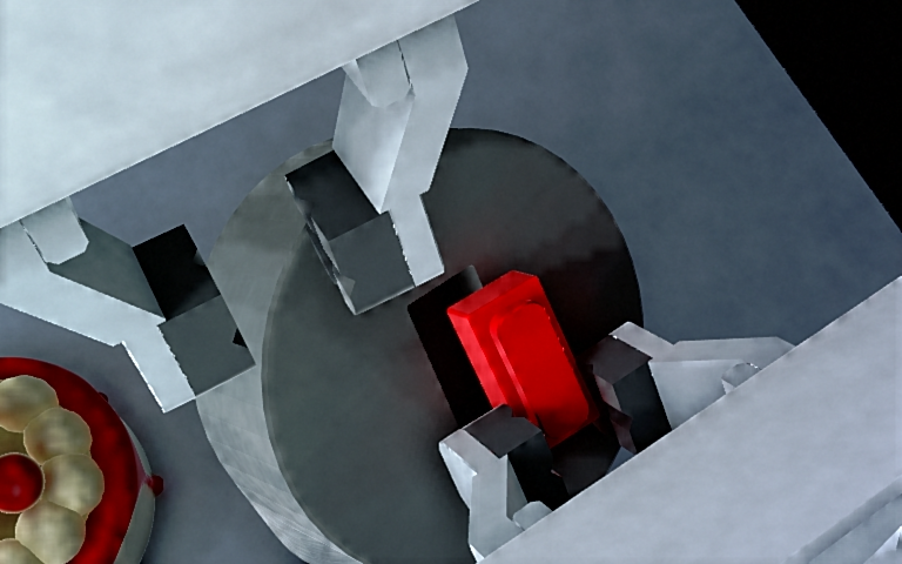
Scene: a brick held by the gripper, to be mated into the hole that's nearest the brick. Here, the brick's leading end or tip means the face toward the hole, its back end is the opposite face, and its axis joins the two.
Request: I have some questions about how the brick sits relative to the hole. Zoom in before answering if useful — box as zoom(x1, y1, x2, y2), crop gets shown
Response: zoom(370, 190, 690, 510)
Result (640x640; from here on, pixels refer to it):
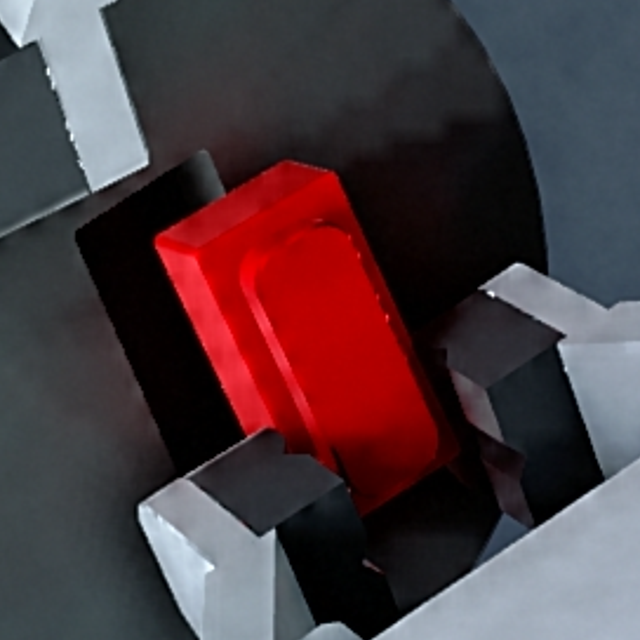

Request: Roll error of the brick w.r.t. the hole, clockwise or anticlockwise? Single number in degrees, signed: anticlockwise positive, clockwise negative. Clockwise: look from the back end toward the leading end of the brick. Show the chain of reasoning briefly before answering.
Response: Across its leading end, its midline runs from (219, 380) to (353, 297)
Matched to the hole, that would run from (218, 379) to (354, 298)
So it's rolled about 1° anticlockwise
=> 1

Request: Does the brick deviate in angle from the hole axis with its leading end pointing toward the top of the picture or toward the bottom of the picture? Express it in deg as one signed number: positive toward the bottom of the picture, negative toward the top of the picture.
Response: -4

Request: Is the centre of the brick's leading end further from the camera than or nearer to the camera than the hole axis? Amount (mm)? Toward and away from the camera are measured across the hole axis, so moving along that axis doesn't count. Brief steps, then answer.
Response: Leading end at (287, 338), hole at (202, 334)
Gap along the axis ≈ 2.7 mm
Pushed straight in, it lands at (270, 335)
Its miss has a component of 66.7 px further from the camera
Scale that way ≈ 8.4 px/mm
Offset = 66.7 / 8.4 = 7.9 mm
=> 7.9 mm further

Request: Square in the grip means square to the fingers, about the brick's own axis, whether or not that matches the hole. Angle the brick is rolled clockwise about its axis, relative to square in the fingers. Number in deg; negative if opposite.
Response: 1

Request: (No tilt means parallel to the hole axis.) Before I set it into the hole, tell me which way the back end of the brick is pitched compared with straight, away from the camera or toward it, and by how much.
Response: Toward the camera by 10°

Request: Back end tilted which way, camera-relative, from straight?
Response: Toward the camera.
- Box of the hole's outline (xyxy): [72, 146, 324, 520]
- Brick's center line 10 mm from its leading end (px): (331, 355)
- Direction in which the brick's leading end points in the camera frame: [-0.38, -0.10, 0.92]
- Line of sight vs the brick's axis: 26°
